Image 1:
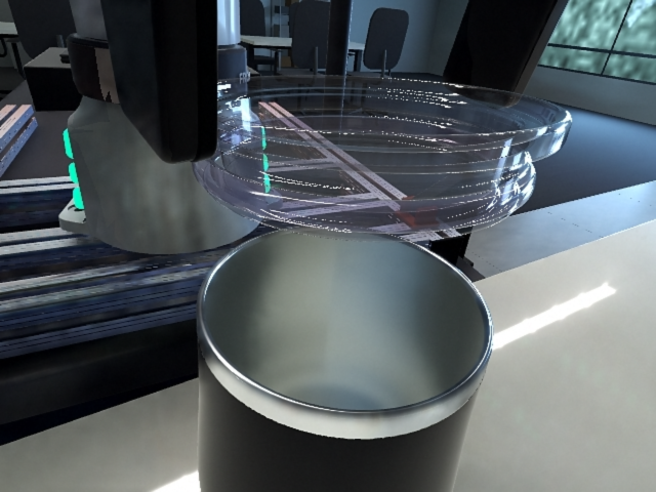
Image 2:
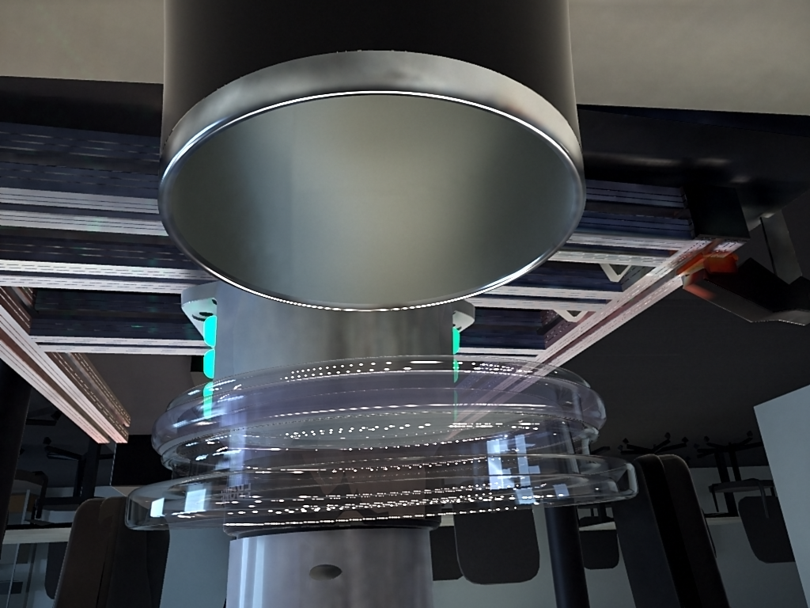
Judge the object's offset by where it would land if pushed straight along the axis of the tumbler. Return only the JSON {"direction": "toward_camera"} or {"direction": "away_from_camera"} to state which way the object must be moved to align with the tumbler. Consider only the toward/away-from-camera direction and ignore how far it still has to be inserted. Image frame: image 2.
{"direction": "toward_camera"}

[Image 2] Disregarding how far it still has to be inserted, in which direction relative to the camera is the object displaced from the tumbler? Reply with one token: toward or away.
away

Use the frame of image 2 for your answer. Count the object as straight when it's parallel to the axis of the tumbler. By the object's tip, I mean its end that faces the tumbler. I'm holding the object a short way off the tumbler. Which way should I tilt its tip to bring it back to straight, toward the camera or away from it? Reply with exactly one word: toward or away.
away

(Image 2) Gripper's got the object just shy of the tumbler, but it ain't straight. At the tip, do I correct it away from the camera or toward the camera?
Away
